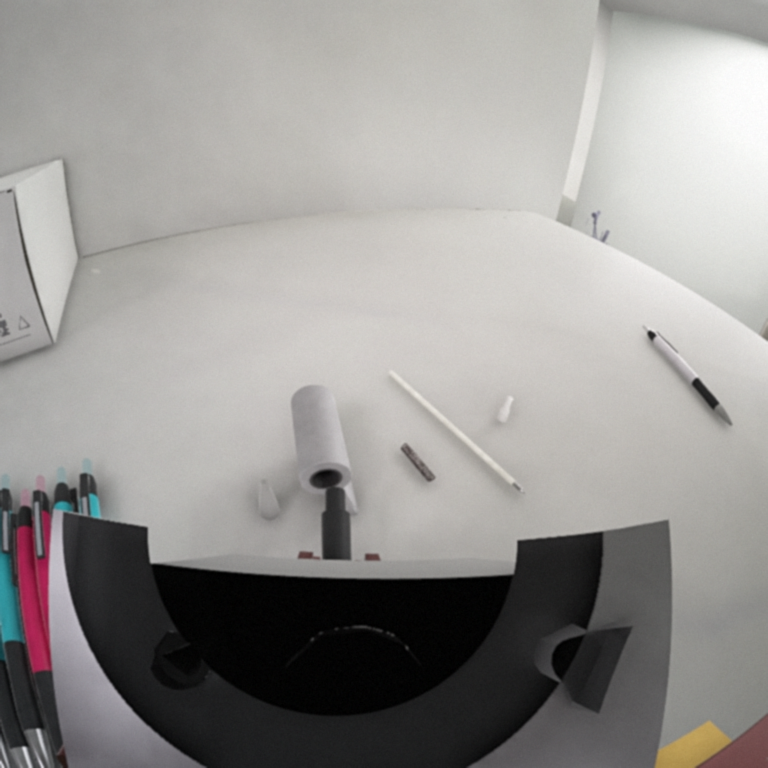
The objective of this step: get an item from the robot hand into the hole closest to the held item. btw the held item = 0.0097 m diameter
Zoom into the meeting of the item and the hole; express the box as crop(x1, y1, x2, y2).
crop(250, 390, 440, 580)
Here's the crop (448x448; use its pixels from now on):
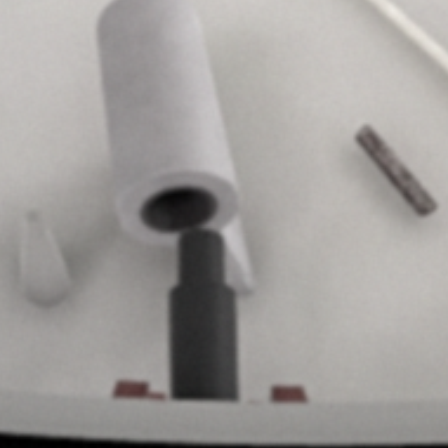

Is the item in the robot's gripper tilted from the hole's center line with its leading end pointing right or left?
Right

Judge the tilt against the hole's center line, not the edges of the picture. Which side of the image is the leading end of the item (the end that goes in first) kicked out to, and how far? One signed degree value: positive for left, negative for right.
-9°

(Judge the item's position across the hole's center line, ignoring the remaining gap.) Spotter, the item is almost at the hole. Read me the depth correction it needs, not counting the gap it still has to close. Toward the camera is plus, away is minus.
-5.5 mm

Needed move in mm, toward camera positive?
-5.5 mm

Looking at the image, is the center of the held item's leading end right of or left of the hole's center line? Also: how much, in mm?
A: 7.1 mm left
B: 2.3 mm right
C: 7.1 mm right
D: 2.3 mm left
B

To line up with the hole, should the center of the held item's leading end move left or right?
Left

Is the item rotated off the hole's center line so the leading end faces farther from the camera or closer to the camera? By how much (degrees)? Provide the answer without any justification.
4° closer

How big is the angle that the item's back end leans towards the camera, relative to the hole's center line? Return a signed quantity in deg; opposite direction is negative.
-4

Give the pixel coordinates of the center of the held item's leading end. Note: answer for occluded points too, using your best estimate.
(201, 241)

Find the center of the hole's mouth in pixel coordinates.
(179, 210)

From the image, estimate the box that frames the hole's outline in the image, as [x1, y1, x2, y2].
[145, 189, 212, 230]

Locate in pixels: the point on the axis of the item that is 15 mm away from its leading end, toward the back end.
(202, 336)

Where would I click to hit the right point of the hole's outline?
(212, 204)

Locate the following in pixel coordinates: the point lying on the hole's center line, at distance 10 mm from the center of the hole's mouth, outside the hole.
(189, 263)

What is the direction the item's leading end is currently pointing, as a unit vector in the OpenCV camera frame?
[-0.08, -0.69, 0.72]

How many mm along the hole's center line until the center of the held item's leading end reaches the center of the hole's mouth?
10.3 mm

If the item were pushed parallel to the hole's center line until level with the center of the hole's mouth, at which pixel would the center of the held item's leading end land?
(189, 185)
